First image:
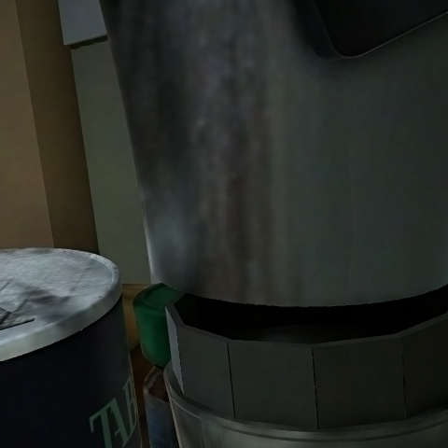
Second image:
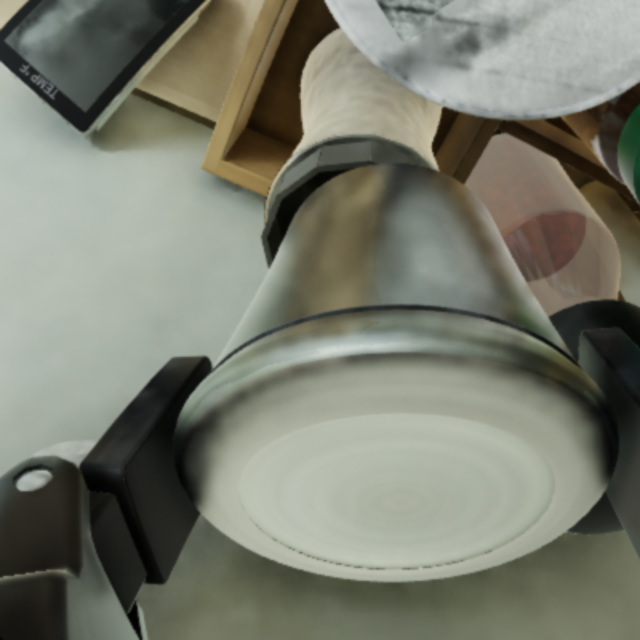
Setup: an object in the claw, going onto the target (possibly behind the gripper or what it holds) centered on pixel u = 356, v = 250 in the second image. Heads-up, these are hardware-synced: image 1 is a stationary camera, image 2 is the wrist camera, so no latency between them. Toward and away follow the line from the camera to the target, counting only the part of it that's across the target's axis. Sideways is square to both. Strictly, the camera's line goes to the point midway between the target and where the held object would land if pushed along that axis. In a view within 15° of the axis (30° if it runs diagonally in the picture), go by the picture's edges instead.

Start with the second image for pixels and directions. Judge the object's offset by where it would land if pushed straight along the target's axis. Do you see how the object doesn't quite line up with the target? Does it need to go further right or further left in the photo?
It needs to go further left.
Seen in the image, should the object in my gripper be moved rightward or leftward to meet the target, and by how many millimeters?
Leftward, 8.1 mm
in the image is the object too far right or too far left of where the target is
too far right
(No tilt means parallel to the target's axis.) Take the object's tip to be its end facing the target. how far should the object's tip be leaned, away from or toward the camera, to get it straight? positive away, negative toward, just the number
+4°
